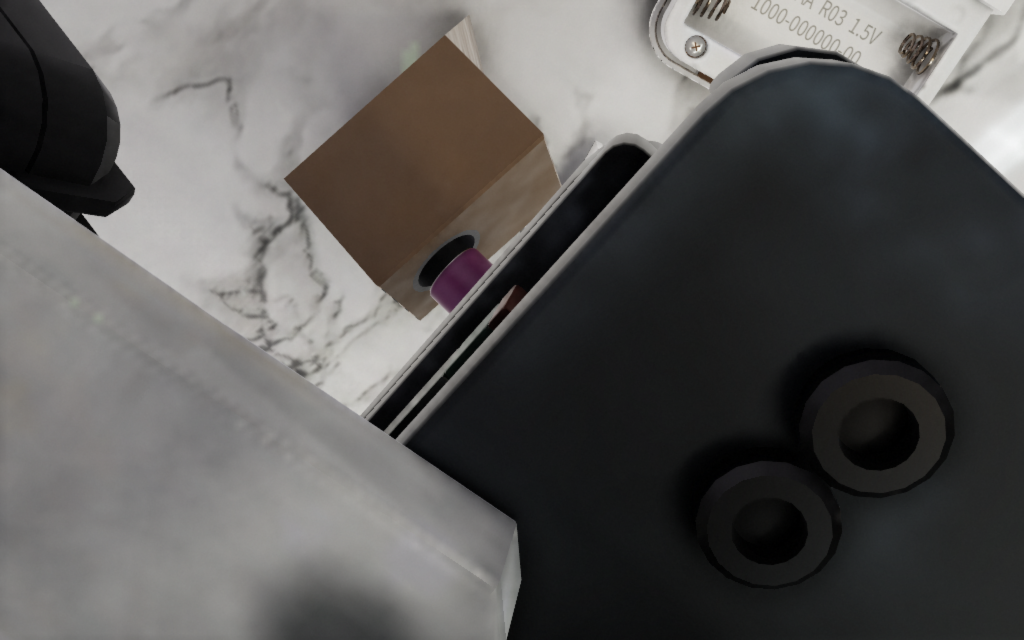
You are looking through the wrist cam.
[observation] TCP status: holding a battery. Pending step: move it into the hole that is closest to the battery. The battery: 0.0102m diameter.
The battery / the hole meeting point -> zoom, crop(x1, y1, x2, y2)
crop(380, 190, 510, 320)
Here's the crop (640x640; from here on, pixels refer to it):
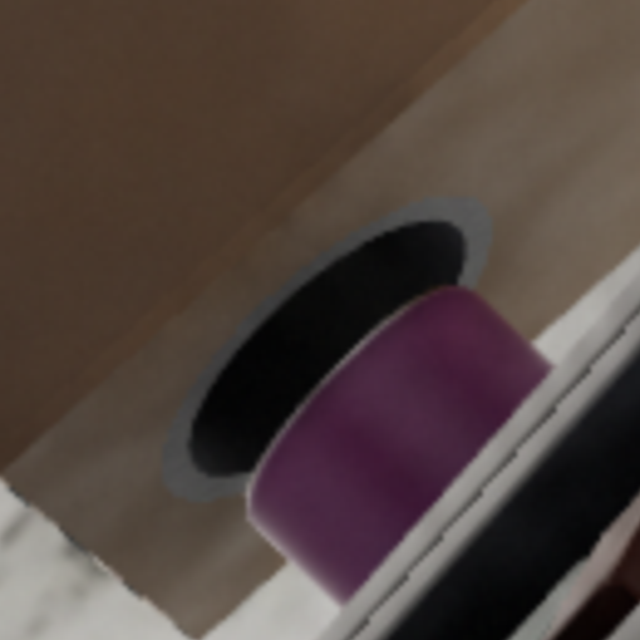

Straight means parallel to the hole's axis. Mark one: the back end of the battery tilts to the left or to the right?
right

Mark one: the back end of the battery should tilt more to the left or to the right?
left

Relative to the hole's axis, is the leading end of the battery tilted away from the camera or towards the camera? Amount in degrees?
8.4° towards

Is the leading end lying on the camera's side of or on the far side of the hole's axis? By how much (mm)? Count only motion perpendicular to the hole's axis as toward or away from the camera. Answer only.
4.8 mm to the camera's side
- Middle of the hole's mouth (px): (328, 350)
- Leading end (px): (343, 389)
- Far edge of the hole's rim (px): (370, 396)
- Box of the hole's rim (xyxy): [190, 221, 465, 476]
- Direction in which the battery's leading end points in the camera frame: [-0.72, -0.68, 0.13]
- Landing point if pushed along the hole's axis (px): (281, 320)
